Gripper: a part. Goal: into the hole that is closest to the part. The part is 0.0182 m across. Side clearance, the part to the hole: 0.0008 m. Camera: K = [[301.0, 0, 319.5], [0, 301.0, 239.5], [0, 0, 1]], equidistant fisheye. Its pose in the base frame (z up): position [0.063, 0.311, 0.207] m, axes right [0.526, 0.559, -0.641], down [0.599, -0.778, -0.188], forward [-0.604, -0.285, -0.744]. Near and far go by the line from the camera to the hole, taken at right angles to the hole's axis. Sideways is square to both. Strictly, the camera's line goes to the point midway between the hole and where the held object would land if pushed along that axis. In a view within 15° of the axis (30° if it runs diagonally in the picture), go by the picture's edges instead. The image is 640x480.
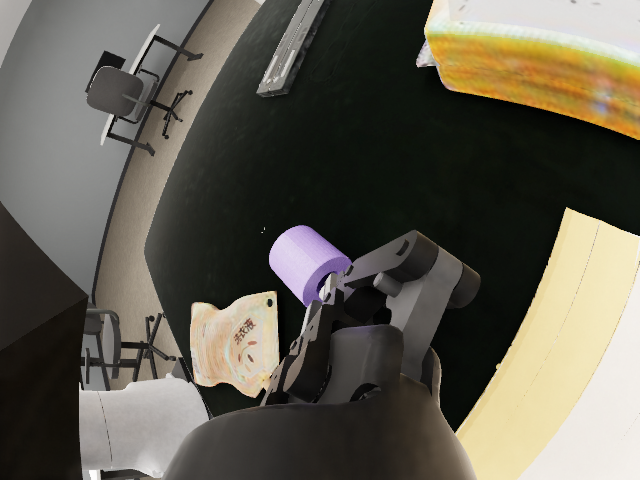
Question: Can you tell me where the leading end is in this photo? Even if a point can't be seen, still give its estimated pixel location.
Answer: (327, 288)
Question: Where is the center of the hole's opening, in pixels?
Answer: (328, 283)
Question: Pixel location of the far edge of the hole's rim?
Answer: (334, 289)
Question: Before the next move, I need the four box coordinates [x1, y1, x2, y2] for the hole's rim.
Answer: [316, 270, 340, 296]
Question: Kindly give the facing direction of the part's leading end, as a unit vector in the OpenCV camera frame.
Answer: [-0.62, -0.56, 0.55]
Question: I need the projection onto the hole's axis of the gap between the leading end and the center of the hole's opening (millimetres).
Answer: 3.1 mm
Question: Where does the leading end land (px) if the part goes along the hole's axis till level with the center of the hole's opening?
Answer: (324, 285)
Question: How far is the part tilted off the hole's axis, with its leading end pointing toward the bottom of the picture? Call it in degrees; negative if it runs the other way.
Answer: -2
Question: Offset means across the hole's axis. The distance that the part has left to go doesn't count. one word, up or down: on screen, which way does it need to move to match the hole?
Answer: up
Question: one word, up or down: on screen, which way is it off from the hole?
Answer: down
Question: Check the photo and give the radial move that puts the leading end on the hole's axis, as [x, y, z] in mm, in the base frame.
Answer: [-0.2, 1.8, -2.6]
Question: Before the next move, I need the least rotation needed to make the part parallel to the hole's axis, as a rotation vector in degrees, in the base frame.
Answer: [1, -5, 4]
